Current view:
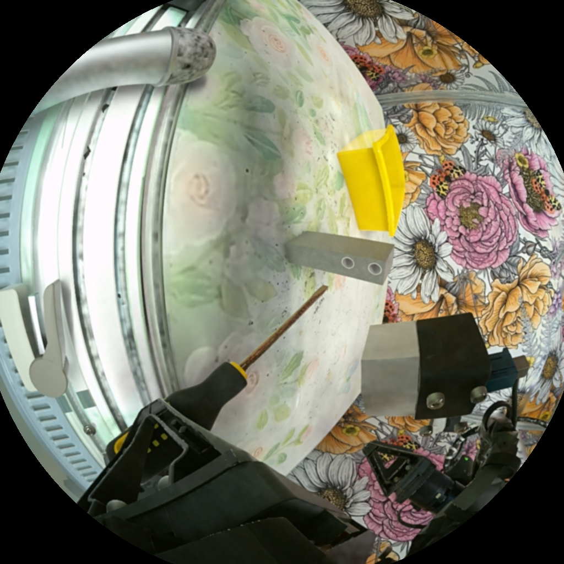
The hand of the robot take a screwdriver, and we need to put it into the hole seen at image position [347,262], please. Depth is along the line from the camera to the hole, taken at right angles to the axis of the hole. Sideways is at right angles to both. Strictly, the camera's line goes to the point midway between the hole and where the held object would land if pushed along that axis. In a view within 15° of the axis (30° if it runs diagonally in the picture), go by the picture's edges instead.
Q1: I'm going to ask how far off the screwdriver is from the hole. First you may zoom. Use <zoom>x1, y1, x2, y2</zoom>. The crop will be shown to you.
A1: <zoom>280, 220, 380, 320</zoom>
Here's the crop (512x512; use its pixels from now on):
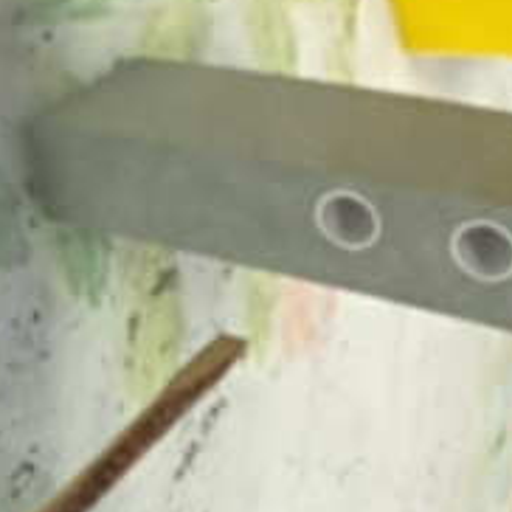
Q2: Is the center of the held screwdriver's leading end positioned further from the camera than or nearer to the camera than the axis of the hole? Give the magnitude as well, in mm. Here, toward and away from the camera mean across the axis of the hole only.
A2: 9 mm further
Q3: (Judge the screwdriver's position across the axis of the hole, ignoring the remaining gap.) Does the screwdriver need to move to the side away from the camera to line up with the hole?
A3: No
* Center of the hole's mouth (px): [347, 220]
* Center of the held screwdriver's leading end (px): [235, 338]
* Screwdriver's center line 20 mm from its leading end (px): [171, 404]
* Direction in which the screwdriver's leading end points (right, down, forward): [0.62, -0.48, 0.62]
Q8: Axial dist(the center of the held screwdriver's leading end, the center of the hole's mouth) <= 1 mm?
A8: No
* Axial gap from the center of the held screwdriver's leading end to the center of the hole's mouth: 33 mm
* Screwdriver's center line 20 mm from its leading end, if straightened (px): [172, 404]
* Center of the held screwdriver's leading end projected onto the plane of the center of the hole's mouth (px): [317, 249]
